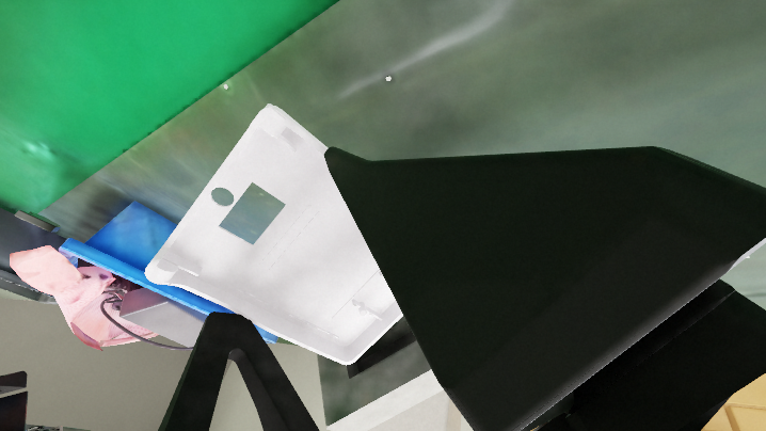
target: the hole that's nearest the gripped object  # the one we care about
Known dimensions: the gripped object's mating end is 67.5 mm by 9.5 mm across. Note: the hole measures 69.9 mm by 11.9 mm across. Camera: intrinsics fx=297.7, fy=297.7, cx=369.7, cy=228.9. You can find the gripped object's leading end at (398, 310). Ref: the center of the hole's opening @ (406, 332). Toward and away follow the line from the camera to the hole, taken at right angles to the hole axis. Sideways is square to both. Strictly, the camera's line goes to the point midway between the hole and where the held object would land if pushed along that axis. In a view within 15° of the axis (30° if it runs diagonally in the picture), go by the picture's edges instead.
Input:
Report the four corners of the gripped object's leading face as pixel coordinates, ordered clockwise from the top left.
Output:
(347, 349), (448, 250), (459, 263), (350, 366)
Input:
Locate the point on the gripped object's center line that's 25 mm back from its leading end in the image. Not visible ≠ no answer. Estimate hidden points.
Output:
(355, 284)
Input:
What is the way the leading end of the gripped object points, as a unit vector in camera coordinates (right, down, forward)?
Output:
[0.72, 0.53, 0.44]
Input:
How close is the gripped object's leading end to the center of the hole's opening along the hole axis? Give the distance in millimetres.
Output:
19.8 mm
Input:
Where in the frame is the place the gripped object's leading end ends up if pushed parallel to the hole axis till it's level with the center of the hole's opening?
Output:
(417, 327)
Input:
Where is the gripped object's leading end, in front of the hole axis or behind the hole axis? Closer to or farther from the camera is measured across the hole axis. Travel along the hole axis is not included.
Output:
in front
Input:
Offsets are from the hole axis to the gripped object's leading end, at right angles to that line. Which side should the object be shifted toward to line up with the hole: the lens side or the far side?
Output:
the far side
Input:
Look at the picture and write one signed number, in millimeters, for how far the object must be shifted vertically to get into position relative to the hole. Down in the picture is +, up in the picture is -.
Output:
+5.3 mm
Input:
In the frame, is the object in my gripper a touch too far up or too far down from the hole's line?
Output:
up
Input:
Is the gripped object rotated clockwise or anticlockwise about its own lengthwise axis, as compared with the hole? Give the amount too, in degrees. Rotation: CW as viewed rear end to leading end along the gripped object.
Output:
4.7° anticlockwise
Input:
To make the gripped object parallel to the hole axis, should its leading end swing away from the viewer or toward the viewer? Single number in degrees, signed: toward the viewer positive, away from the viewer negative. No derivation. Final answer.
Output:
-14.4
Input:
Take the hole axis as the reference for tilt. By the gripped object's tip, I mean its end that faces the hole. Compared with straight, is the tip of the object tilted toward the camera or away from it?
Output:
The tip is tilted 14.4° toward the camera.
